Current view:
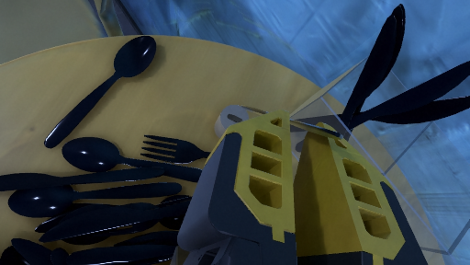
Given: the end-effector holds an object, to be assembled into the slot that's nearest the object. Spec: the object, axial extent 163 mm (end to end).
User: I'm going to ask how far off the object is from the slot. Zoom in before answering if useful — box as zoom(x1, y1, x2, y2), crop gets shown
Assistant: zoom(190, 50, 290, 150)
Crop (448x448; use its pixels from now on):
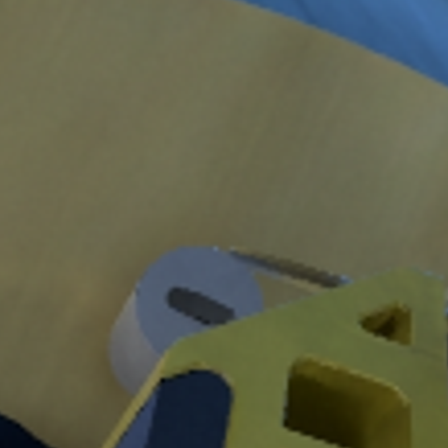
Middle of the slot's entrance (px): (201, 308)
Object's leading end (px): (249, 260)
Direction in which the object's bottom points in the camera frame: [-0.17, -0.15, 0.98]
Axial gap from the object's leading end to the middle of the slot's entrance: 18.6 mm
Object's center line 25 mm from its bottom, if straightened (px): (286, 216)
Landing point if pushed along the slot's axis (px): (226, 288)
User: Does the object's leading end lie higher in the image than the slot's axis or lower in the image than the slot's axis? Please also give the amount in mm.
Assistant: 4.6 mm higher
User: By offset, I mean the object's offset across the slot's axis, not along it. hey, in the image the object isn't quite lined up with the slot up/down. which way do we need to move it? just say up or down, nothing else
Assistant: down
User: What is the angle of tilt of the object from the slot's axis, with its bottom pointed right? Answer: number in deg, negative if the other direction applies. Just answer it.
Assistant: +2
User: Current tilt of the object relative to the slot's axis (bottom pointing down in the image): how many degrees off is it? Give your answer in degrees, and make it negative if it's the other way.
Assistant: -22
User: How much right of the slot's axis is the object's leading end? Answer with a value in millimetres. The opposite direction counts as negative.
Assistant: +5.3
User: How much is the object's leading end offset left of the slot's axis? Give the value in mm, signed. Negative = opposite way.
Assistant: -5.3
